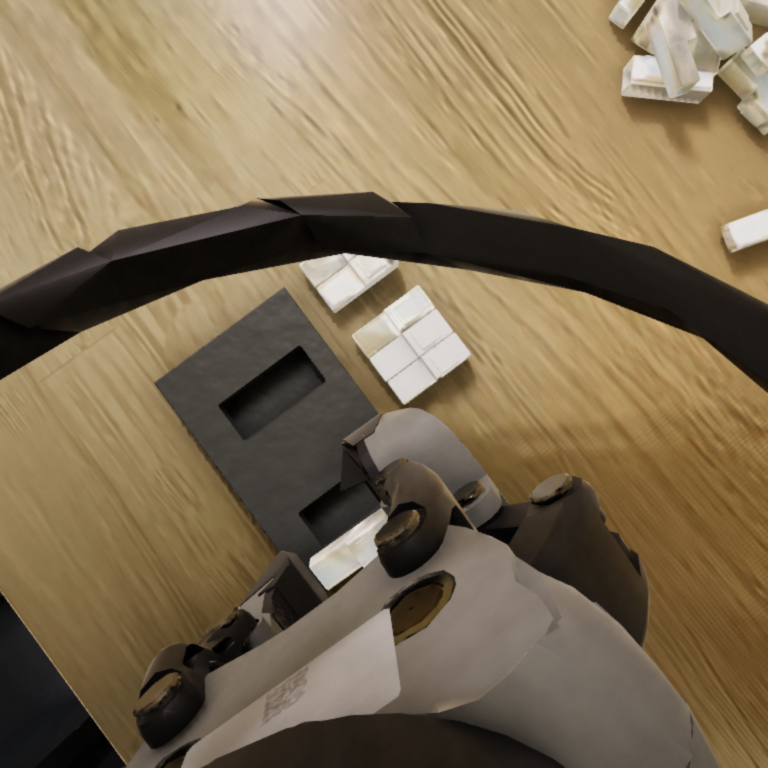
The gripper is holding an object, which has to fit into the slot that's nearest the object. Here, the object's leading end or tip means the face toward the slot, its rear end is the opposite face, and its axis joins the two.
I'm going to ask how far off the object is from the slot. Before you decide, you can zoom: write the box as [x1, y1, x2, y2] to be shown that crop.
[160, 350, 490, 680]
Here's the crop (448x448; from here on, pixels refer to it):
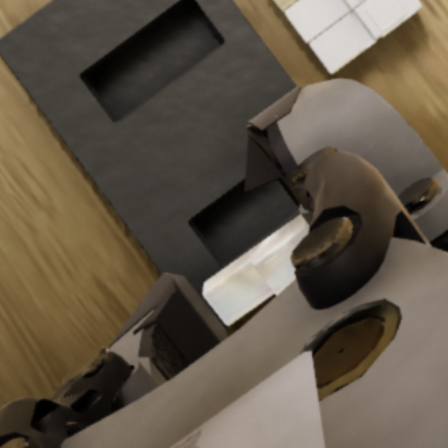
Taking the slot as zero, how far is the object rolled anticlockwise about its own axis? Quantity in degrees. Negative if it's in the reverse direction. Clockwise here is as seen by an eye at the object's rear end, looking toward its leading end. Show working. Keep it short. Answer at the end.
Across its leading end, its midline runs from (215, 298) to (315, 228)
Matched to the slot, that would run from (215, 299) to (314, 227)
So it's rolled about 1° clockwise
Final answer: -1
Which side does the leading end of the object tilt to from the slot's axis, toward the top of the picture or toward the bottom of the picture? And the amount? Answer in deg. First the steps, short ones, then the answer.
Leading end at (265, 263)
10 mm back along its center line: (266, 282)
If it were straight, that would be at (263, 274)
The difference has a component of 8.6 px toward the bottom of the picture
At about 5.07 px/mm, that's 8.6 / 5.07 = 1.7 mm
Its rear end leans asin(1.7 / 10) = 10° that way, so its leading end points toward the top of the picture
Final answer: 10° up
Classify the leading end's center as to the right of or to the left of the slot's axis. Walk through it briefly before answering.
Leading end at (265, 263), slot at (260, 204)
Gap along the axis ≈ 5.6 mm
Pushed straight in, it lands at (265, 258)
Its miss has a component of 5.1 px to the right
Scale that way ≈ 4.62 px/mm
Offset = 5.1 / 4.62 = 1.1 mm
Final answer: right
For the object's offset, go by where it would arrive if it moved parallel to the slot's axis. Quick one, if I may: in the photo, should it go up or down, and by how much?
Up, 11.5 mm
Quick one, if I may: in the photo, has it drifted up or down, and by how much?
Down, 11.5 mm
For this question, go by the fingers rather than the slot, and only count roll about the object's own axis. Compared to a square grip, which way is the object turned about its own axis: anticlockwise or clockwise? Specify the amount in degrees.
1° clockwise
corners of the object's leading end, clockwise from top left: (202, 282), (302, 211), (327, 244), (227, 314)
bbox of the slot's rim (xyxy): [186, 138, 334, 271]
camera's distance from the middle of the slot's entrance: 19.4 cm
